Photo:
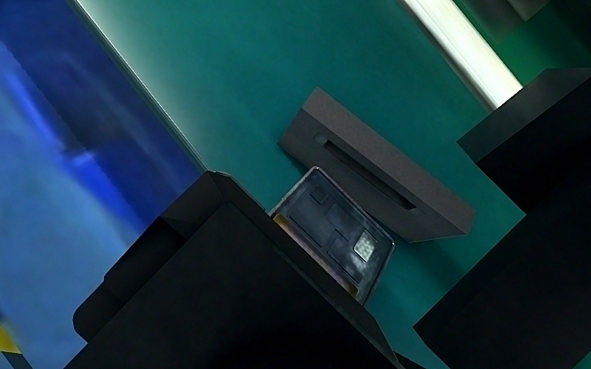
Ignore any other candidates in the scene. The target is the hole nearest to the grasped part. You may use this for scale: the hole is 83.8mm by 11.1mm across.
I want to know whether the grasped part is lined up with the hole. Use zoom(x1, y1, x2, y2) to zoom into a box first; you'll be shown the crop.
zoom(240, 100, 480, 340)
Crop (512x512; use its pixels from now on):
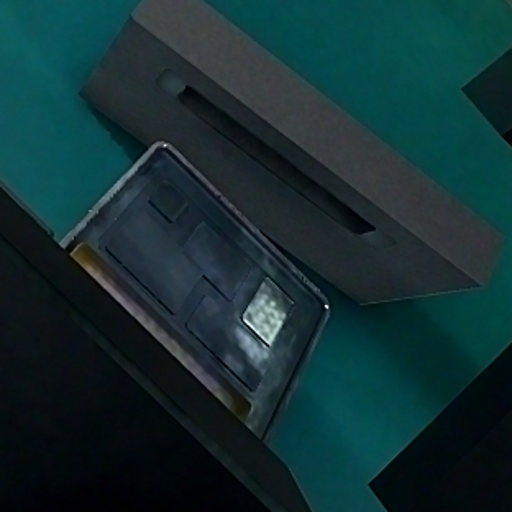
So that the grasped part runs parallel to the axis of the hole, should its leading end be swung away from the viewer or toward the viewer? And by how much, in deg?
Toward, 19 degrees
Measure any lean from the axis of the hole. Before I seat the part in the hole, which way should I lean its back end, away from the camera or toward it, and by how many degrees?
Away from the camera, by 19 degrees.
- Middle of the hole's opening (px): x=275, y=163
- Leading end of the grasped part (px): x=242, y=224
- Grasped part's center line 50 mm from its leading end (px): x=171, y=329
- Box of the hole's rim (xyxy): [174, 84, 377, 235]
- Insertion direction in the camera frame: [0.51, -0.77, 0.39]
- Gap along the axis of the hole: 26.8 mm
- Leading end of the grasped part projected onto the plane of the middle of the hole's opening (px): x=276, y=163
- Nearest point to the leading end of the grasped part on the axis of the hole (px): x=242, y=223
